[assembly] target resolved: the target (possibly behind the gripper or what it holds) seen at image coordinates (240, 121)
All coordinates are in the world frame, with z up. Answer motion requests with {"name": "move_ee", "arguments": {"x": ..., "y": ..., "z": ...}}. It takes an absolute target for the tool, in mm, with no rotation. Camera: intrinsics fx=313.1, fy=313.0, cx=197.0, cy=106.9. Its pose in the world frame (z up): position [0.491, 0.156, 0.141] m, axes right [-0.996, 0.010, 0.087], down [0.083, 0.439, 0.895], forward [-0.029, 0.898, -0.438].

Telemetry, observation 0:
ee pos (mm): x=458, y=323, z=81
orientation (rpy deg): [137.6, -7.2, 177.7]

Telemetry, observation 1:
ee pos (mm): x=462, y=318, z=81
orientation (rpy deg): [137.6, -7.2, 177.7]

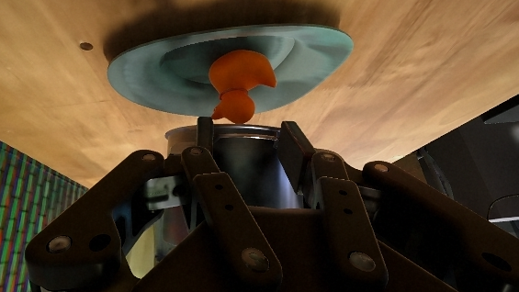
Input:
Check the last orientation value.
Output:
[137.6, -7.2, 177.7]

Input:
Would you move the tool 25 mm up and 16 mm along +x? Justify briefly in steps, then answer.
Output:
Now at x=462, y=318, z=81
Move by x=16, y=0, z=25
x: 462 + 16 = 478
y: 318 + 0 = 318
z: 81 + 25 = 106
Answer: {"name": "move_ee", "arguments": {"x": 478, "y": 318, "z": 106}}
